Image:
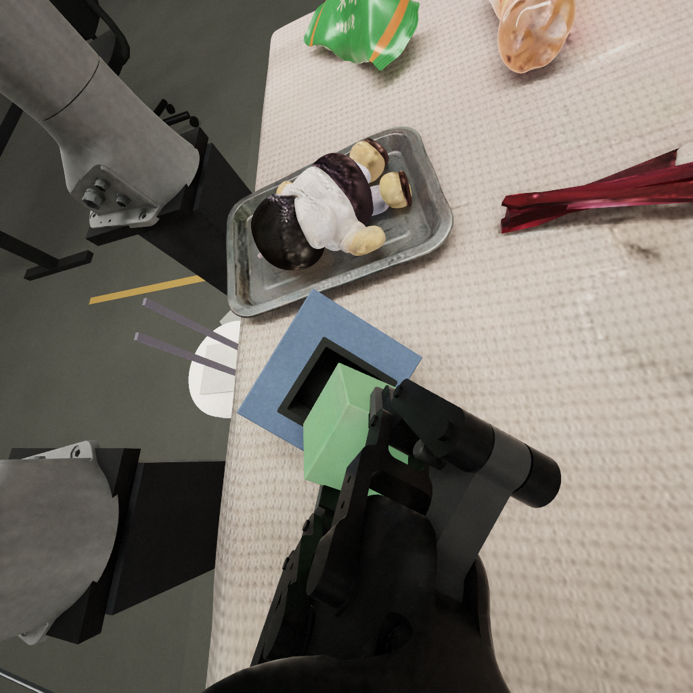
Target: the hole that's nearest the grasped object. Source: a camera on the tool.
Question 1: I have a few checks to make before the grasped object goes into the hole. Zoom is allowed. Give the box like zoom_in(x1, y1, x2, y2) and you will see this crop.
zoom_in(230, 260, 460, 490)
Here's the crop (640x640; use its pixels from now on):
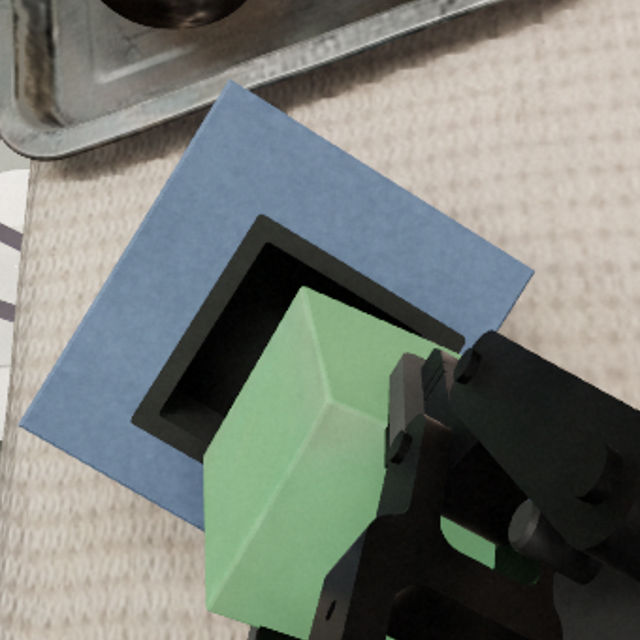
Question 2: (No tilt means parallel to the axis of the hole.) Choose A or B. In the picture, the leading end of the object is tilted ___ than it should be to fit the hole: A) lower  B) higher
B
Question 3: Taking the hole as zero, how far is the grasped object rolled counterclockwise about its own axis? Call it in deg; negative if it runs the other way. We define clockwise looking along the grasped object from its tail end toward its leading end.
+5
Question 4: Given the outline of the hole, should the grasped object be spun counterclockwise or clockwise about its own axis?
clockwise
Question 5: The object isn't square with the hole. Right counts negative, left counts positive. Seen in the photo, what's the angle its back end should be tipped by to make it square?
3°
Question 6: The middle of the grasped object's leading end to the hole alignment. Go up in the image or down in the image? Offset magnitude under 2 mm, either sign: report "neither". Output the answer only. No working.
up
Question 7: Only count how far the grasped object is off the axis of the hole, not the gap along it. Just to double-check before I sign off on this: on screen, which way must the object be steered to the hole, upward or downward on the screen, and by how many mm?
Upward, 4.8 mm
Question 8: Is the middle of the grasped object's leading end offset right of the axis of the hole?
yes
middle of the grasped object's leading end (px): [344, 410]
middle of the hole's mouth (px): [300, 379]
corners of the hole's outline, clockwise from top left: [266, 239], [440, 345], [333, 516], [157, 414]
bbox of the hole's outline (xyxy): [157, 239, 440, 516]
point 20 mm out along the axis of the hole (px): [303, 400]
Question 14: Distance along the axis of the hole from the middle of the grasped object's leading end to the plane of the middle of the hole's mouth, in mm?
Hard to tell from nearly end-on: about 4 to 27 mm. A side view would settle it.
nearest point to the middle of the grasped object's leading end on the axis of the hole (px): [301, 391]
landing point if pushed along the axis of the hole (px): [340, 398]
